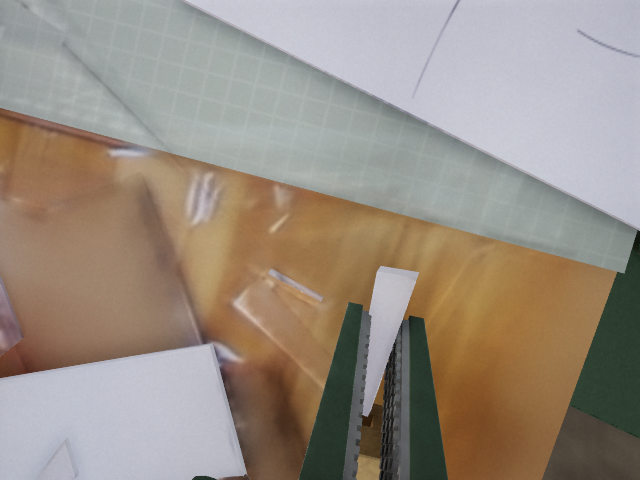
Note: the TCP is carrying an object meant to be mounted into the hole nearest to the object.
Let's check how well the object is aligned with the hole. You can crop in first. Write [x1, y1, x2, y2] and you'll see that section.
[300, 340, 400, 440]
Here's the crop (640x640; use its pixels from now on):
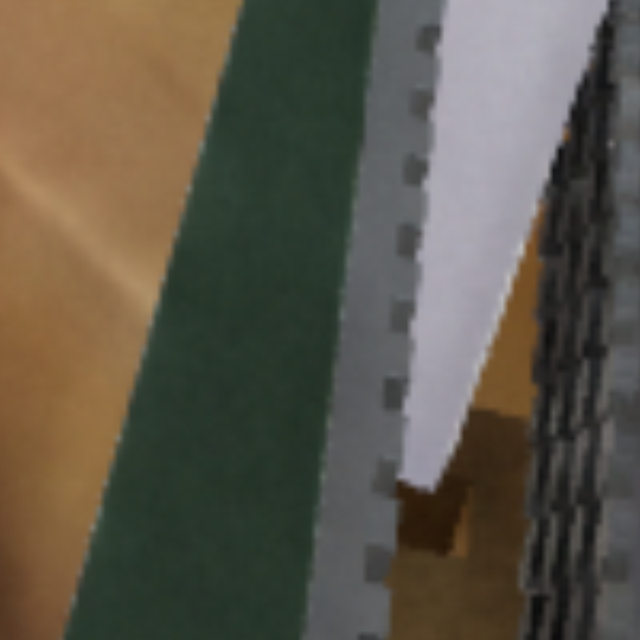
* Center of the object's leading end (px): [386, 453]
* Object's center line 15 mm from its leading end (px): [442, 235]
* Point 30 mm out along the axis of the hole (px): [500, 45]
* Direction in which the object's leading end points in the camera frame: [-0.16, 0.88, 0.44]
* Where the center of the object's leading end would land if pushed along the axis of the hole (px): [383, 464]
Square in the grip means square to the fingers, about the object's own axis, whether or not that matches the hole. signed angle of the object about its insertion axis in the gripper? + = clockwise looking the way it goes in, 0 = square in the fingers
+13.8°
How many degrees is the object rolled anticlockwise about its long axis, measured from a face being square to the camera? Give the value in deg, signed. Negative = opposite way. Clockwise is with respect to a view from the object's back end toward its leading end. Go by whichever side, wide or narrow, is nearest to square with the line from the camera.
-6.9
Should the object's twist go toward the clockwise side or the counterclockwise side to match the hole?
counterclockwise
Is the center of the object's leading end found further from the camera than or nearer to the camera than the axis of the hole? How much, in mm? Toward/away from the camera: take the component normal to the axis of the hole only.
2.5 mm further
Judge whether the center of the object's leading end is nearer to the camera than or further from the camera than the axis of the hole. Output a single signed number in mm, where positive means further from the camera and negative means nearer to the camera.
+2.5
